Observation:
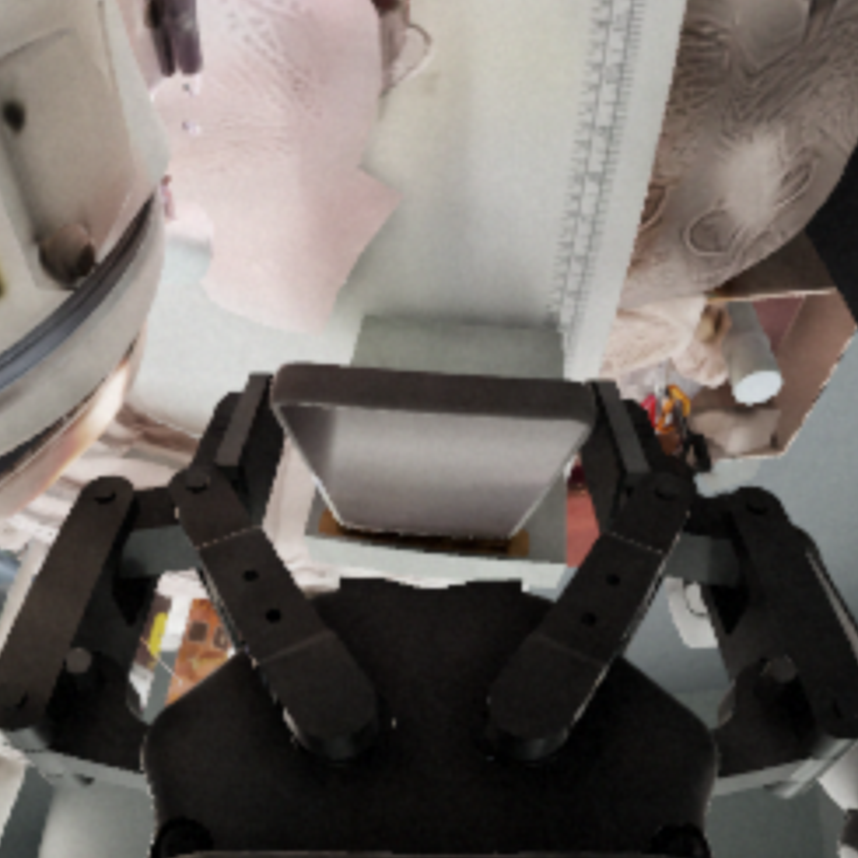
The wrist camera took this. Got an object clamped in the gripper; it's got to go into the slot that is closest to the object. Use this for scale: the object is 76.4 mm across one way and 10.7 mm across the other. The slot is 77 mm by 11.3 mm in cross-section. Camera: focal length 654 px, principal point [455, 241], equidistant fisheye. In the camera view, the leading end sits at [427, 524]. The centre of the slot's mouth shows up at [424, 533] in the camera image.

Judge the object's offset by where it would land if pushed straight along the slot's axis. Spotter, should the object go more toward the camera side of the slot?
Yes
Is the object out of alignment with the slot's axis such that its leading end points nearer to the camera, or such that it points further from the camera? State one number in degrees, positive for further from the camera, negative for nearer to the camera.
17
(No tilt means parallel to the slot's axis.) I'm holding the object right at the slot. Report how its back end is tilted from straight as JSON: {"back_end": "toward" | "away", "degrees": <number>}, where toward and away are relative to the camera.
{"back_end": "toward", "degrees": 17}
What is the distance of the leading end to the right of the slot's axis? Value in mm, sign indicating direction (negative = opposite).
1.5
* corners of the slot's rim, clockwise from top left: [340, 511], [512, 530], [511, 553], [335, 533]
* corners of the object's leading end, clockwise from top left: [350, 506], [506, 517], [505, 539], [347, 528]
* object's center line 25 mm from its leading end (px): [427, 512]
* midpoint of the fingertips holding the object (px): [432, 401]
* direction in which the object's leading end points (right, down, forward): [-0.05, 0.58, 0.81]
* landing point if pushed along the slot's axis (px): [427, 526]
